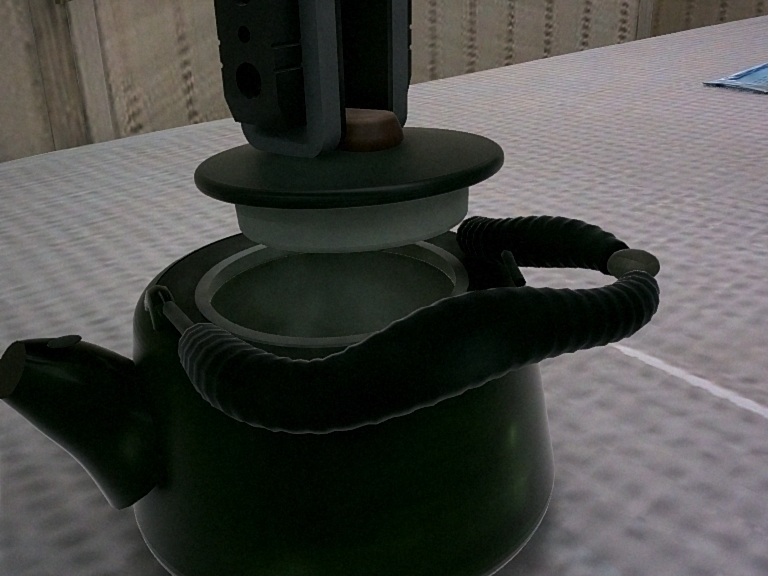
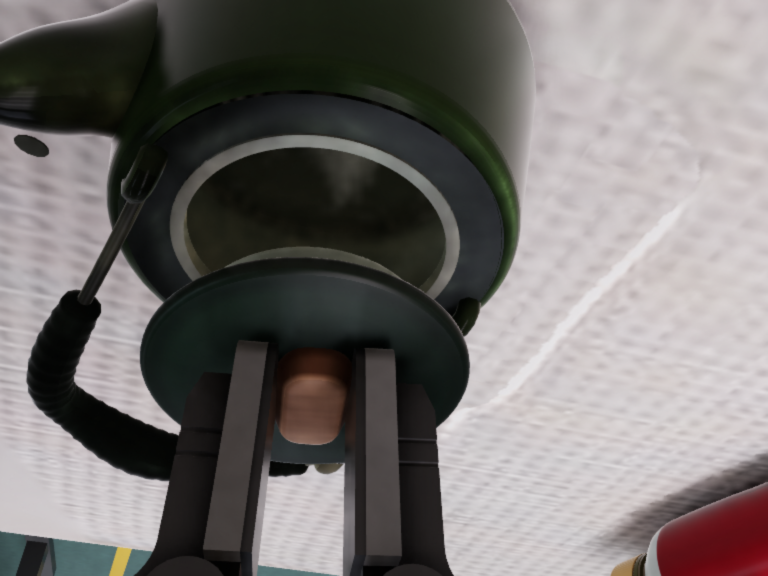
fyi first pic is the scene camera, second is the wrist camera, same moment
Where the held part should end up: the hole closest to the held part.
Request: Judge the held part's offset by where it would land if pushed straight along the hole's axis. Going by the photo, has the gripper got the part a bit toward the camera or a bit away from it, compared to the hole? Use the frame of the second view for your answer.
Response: A bit away from the camera, 6.6 mm.
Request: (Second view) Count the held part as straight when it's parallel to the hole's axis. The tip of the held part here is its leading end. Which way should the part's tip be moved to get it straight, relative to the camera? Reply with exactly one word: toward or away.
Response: toward
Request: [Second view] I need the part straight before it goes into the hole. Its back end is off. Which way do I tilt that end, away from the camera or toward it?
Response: Away from the camera.
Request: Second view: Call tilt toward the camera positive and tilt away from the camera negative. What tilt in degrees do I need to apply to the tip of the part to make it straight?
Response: +3°
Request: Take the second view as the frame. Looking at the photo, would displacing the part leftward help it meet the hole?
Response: Yes
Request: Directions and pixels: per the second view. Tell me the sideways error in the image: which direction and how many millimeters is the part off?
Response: Right, 0.7 mm
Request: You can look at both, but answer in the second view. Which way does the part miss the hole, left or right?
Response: right
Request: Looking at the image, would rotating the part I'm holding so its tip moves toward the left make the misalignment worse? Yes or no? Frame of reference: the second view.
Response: Yes
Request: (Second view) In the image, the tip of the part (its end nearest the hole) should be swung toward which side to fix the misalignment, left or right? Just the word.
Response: right
